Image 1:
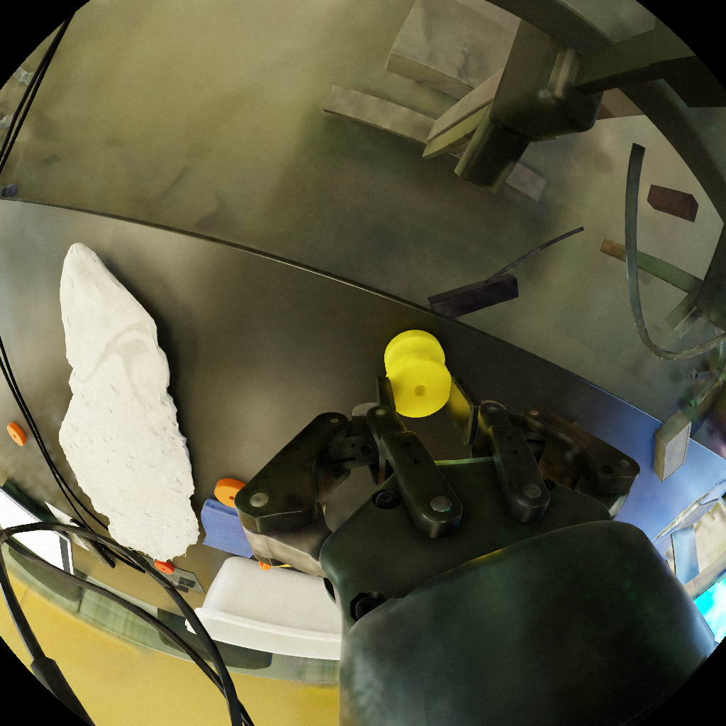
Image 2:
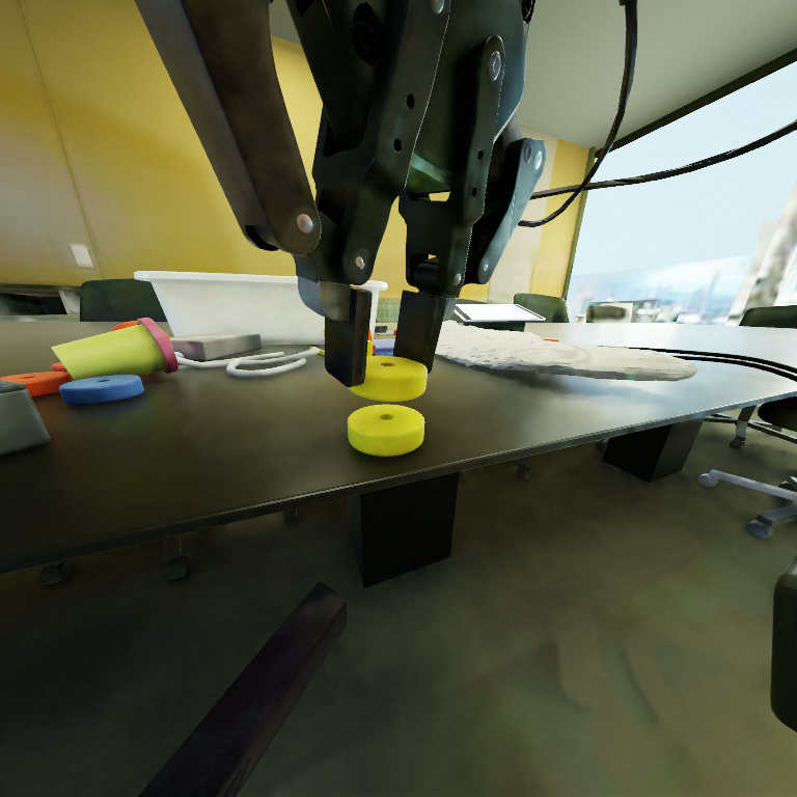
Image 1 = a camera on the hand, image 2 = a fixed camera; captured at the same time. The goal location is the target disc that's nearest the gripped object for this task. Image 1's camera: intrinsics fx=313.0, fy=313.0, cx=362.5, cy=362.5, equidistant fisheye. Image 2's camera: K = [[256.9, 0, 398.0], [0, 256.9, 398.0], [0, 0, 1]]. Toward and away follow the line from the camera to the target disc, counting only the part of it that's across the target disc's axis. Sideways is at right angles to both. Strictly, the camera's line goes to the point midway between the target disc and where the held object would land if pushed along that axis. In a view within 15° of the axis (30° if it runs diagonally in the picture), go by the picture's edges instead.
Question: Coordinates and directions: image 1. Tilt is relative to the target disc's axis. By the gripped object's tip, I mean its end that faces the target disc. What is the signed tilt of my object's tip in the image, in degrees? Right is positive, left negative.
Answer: -2°

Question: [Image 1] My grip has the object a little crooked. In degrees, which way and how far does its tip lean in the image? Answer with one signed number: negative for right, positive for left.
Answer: 2°

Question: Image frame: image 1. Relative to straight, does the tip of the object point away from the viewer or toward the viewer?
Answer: away

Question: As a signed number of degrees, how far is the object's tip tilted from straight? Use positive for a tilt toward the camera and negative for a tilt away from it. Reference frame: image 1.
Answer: -4°

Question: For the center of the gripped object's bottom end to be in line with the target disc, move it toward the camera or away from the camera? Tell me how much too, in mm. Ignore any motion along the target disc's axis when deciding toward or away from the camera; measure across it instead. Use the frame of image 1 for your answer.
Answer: 1.5 mm toward

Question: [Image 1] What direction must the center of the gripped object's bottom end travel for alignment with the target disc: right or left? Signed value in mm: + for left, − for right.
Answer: -2.5
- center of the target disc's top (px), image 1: (416, 364)
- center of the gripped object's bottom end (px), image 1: (416, 380)
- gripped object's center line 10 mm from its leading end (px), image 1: (420, 390)
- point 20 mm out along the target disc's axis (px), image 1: (422, 383)
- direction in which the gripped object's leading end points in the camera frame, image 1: [-0.03, -0.44, 0.90]
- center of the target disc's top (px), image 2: (386, 416)
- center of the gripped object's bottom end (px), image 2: (386, 387)
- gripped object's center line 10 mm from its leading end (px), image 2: (387, 366)
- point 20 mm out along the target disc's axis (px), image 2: (386, 375)
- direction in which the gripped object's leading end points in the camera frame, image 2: [-0.07, 0.92, 0.38]
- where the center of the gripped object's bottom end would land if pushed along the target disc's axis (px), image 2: (386, 414)
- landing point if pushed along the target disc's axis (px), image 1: (412, 367)
